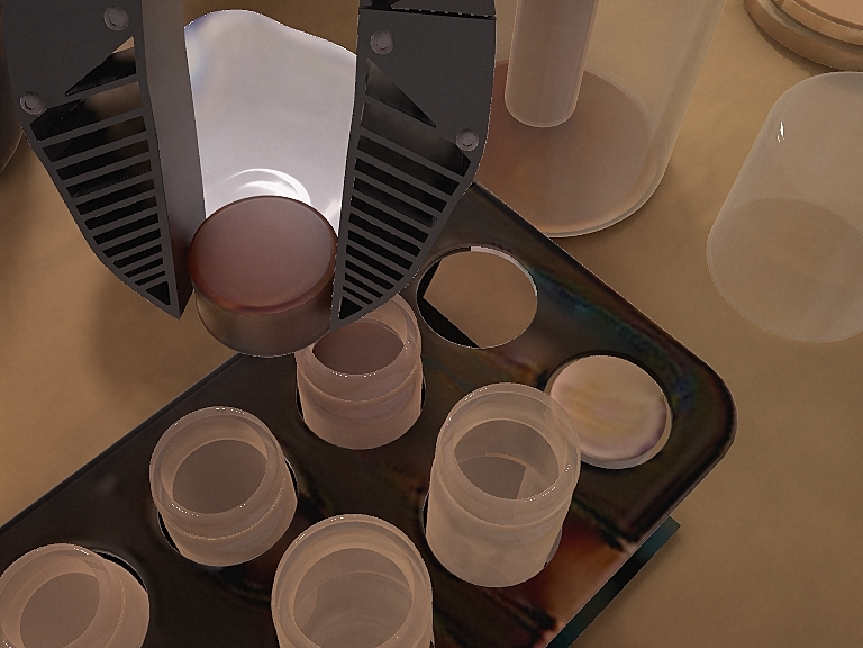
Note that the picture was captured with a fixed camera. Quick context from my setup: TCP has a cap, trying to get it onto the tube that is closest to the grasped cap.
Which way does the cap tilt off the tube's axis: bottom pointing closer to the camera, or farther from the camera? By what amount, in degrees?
0.4 deg closer
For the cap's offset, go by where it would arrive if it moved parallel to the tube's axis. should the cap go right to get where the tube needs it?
yes
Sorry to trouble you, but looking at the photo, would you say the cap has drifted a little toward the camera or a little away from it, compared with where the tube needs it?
away
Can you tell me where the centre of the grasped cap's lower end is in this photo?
(271, 294)
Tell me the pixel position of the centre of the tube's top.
(356, 328)
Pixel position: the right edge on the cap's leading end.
(345, 285)
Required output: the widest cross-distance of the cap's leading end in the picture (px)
150
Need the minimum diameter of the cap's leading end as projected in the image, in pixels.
121
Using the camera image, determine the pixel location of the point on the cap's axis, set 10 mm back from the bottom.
(266, 265)
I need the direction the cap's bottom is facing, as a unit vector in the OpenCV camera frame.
[-0.05, 0.54, 0.84]
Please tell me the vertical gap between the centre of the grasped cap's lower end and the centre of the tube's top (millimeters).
6.0
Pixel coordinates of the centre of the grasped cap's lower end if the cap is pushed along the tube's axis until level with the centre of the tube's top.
(274, 310)
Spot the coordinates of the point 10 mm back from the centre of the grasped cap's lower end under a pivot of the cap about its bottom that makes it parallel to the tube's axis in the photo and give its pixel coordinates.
(265, 266)
